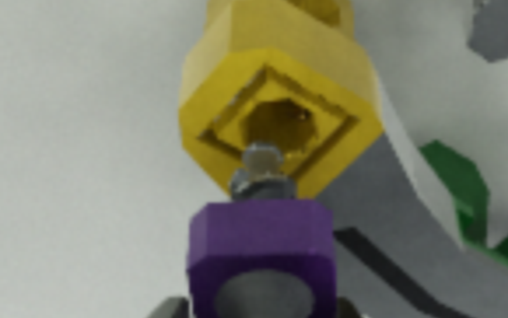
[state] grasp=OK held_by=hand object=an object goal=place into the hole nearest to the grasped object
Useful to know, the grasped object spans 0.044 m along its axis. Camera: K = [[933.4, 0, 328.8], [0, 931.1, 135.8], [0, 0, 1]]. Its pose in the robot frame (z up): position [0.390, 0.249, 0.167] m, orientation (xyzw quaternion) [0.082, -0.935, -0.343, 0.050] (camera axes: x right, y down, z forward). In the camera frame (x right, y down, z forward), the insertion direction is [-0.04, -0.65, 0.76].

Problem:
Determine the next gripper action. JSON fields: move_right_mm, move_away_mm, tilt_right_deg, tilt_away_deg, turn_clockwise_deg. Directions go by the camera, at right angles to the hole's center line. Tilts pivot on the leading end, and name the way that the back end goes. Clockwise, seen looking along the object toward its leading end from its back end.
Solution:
{"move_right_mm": 2.8, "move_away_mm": -3.1, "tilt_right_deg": -1, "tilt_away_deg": 0, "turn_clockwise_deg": 0}
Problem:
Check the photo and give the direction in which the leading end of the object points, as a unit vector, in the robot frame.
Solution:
[0.02, 0.01, -1.00]
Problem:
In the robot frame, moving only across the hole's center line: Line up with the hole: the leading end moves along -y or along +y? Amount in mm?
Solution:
-y, 3.4 mm
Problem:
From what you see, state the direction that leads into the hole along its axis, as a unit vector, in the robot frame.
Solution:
[0.00, 0.00, -1.00]
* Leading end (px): [263, 148]
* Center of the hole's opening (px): [279, 130]
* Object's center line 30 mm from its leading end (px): [264, 281]
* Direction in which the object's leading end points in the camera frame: [-0.06, -0.65, 0.76]
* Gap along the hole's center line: 1.5 mm
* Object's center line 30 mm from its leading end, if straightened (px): [259, 281]
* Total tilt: 1.3°
